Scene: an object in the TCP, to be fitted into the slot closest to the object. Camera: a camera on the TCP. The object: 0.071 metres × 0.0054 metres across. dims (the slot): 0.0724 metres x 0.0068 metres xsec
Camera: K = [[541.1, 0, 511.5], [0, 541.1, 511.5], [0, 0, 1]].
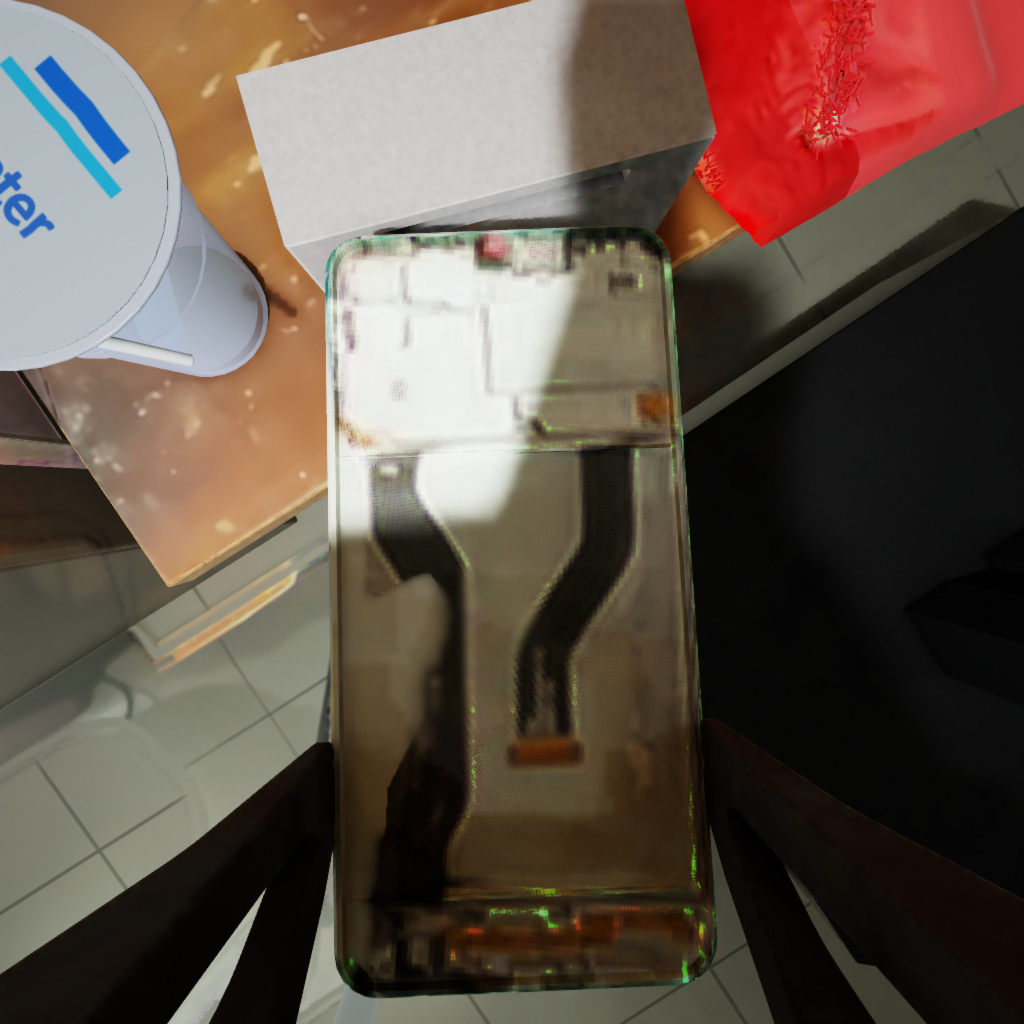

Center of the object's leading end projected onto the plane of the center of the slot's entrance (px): (477, 161)
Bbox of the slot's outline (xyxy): [344, 167, 631, 254]
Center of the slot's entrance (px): (488, 212)
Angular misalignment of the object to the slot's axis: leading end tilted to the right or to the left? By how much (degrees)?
12° right
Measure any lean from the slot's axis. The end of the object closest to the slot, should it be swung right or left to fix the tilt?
It should be swung left.
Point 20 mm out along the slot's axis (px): (509, 291)
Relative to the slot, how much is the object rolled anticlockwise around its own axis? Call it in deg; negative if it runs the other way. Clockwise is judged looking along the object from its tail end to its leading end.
1
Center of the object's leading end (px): (496, 235)
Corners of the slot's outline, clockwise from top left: (344, 242), (631, 167), (625, 183), (351, 254)
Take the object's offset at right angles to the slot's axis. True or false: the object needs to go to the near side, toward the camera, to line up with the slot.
False
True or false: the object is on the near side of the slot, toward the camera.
True
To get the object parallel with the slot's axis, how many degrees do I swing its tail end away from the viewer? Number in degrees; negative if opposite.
9
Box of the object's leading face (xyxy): [340, 221, 651, 249]
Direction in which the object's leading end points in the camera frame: [-0.04, -1.00, 0.08]
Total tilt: 15°
